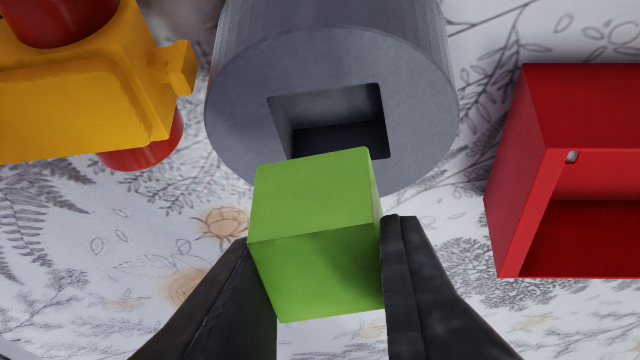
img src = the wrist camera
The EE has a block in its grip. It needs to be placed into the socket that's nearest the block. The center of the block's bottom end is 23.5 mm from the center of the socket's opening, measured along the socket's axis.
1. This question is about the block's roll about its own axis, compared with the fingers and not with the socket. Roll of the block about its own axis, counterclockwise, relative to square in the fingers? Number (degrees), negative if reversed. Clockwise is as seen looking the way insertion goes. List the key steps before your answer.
Across its leading end, its midline runs from [270, 206] to [377, 187]
Square in the fingers, that would run from [270, 205] to [377, 188]
So it's rolled about 1° counterclockwise
So: 1
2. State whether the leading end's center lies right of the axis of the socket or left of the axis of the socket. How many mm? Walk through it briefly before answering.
Leading end at [323, 197], socket at [331, 129]
Gap along the axis ≈ 23.5 mm
Pushed straight in, it lands at [324, 123]
Its miss has a component of 7.2 px left
Scale that way ≈ 3.98 px/mm
Offset = 7.2 / 3.98 = 1.8 mm
So: left, 1.8 mm
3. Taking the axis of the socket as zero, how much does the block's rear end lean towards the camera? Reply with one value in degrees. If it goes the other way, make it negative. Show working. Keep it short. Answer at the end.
Leading end at [323, 197]
20 mm back along its center line: [323, 259]
If it were straight, that would be at [322, 272]
The difference has a component of 10.7 px closer to the camera
At about 2.6 px/mm, that's 10.7 / 2.6 = 4.1 mm
Its rear end leans asin(4.1 / 20) = 12° that way, so its leading end points farther from the camera
So: 12
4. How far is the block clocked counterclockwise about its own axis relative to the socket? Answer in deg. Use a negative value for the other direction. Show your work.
Across its leading end, its midline runs from [270, 206] to [377, 187]
Matched to the socket, that would run from [270, 204] to [377, 189]
So it's rolled about 2° counterclockwise
So: 2
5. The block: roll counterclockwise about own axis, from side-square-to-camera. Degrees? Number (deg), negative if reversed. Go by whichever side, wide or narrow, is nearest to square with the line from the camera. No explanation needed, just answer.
13
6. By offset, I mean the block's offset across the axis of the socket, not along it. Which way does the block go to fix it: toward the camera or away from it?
Away from the camera, 2.1 mm.
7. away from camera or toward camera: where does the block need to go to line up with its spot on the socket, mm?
away from camera, 2.1 mm
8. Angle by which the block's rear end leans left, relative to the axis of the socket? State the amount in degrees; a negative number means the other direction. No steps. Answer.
0
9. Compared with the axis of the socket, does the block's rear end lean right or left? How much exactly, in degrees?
0°
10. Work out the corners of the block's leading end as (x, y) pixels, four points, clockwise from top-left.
[255, 164], [367, 143], [386, 227], [284, 244]
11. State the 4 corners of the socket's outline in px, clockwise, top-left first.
[265, 97], [378, 81], [391, 158], [290, 169]
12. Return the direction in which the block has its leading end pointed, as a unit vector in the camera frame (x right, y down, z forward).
[0.00, -0.62, 0.78]
